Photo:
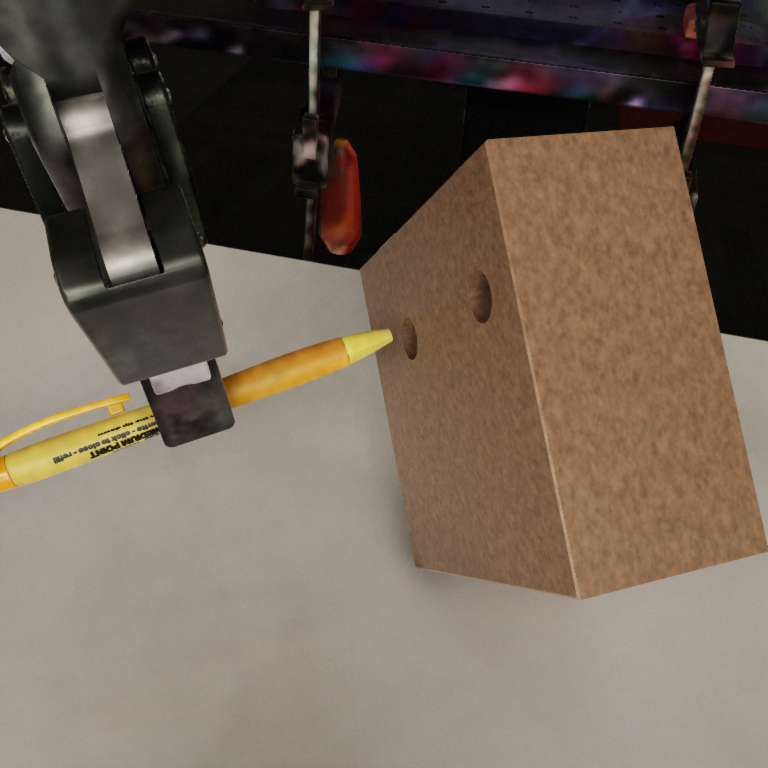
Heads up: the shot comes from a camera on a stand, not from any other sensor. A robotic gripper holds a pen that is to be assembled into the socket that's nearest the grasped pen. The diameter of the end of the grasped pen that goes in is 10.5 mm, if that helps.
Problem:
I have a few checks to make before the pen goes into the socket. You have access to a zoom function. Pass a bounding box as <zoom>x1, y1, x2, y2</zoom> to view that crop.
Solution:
<zoom>280, 250, 480, 450</zoom>
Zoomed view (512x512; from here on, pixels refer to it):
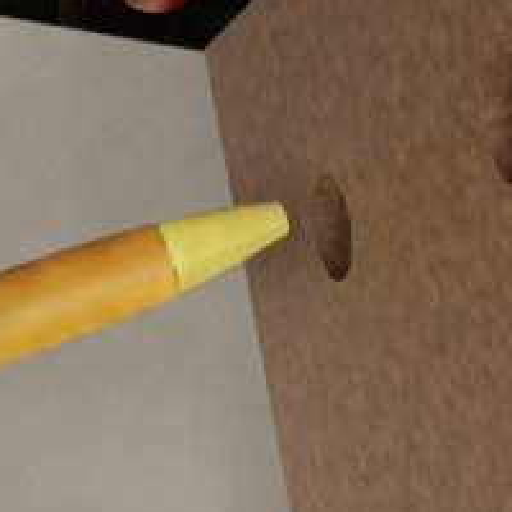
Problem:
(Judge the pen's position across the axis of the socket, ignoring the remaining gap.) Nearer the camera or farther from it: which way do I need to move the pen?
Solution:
Nearer the camera.
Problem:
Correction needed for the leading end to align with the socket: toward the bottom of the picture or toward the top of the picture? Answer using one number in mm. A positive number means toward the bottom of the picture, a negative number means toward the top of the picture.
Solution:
2.1
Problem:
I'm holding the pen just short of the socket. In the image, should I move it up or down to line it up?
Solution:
down
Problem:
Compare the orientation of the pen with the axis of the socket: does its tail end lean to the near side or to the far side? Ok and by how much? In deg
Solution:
8.1° to the far side
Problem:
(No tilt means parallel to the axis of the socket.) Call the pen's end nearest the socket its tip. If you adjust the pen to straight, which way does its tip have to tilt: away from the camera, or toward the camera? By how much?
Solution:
Away from the camera, 8.1 degrees
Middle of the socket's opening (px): (331, 227)
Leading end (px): (283, 216)
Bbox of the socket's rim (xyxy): [312, 173, 351, 281]
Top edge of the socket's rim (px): (324, 173)
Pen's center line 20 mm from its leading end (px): (130, 271)
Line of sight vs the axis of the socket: 70.1°
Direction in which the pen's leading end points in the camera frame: [0.93, -0.34, 0.16]
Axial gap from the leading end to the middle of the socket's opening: 2.3 mm
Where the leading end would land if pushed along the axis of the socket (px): (301, 213)
